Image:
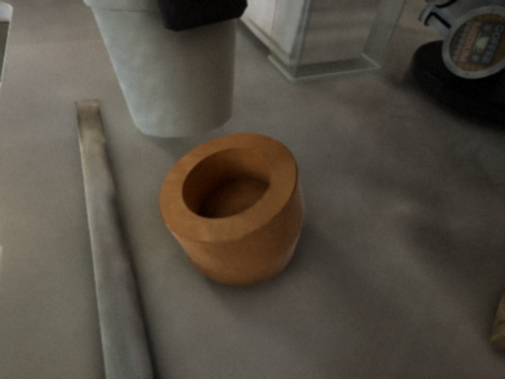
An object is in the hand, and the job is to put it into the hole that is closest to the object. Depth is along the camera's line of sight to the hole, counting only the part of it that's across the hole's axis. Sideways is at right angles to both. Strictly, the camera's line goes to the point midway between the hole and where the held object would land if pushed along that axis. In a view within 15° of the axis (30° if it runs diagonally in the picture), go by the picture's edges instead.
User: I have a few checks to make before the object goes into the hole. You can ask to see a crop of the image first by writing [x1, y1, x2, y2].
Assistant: [100, 20, 360, 280]
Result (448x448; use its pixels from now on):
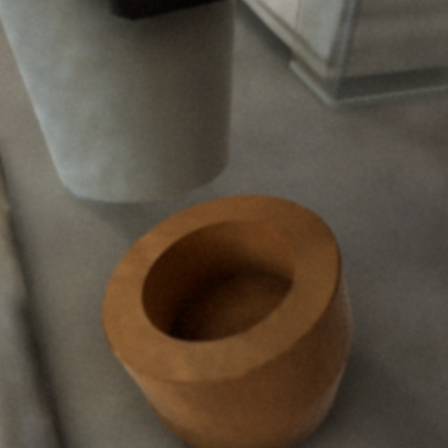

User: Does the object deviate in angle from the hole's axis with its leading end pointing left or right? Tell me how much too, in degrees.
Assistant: left, 15°

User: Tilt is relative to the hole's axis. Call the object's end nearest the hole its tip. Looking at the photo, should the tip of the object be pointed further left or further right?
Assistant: It should be pointed further right.

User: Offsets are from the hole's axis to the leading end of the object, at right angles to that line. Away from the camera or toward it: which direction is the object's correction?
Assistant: Toward the camera.

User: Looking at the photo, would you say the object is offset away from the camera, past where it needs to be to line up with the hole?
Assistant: Yes

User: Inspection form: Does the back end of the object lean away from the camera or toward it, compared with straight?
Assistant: The back end leans 6° away from the camera.
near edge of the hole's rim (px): (243, 331)
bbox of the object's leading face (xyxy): [59, 131, 230, 205]
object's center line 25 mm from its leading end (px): (127, 42)
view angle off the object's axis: 66°
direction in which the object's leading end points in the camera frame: [0.02, 0.79, 0.61]
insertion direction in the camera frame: [0.23, 0.64, 0.73]
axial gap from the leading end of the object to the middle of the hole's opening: 35 mm
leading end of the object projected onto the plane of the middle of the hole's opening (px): (197, 271)
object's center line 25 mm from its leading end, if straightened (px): (95, 55)
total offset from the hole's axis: 6 mm
